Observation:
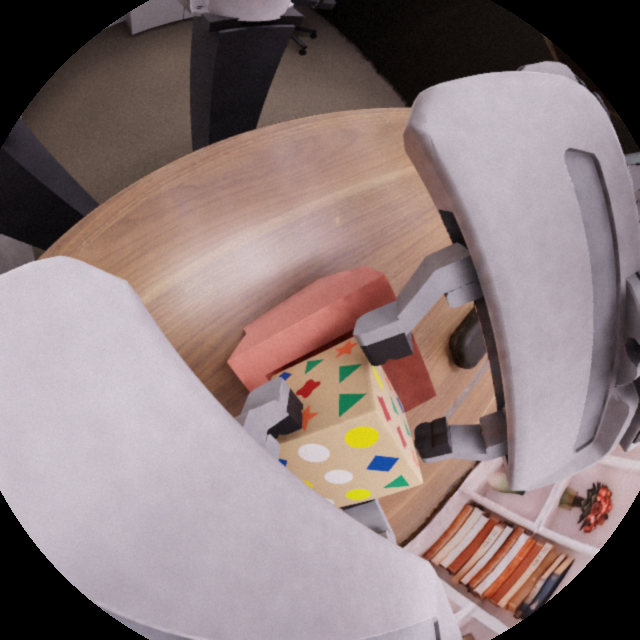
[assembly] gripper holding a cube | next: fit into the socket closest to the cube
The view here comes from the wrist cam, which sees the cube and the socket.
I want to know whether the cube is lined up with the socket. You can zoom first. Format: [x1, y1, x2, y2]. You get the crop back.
[200, 260, 490, 550]
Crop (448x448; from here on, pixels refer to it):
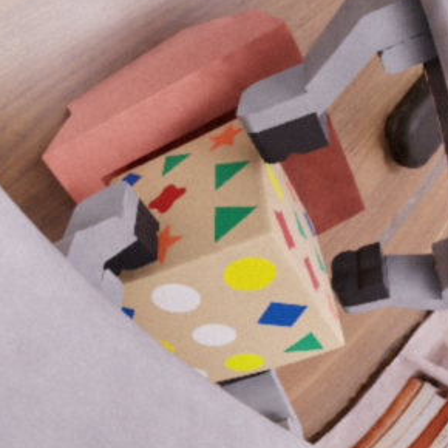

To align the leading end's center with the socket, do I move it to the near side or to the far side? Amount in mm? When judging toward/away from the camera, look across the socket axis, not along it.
Far side, 1.8 mm

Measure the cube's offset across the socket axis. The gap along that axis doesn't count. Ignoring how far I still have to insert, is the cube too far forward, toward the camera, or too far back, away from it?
It's too far forward.

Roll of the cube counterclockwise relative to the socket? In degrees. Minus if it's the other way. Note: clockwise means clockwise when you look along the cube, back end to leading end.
1

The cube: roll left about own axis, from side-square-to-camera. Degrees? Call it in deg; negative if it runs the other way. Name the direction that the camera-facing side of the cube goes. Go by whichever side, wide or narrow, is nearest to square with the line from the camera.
29

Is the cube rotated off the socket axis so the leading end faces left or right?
Right

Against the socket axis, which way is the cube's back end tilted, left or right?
Left

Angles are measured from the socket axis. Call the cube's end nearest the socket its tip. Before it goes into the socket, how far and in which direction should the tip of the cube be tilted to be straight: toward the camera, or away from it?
4° away from the camera
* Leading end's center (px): (216, 204)
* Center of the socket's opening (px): (205, 202)
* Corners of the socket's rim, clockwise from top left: (99, 178), (240, 104), (301, 220), (177, 276)
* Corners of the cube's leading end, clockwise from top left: (110, 178), (250, 110), (313, 223), (189, 271)
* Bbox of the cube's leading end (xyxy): [110, 110, 313, 271]
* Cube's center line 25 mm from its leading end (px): (215, 252)
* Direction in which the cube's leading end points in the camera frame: [0.07, -0.38, 0.92]
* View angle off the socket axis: 34 degrees
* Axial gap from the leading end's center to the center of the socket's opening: 4.5 mm
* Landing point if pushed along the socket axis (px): (214, 197)
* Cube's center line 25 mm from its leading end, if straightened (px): (223, 247)
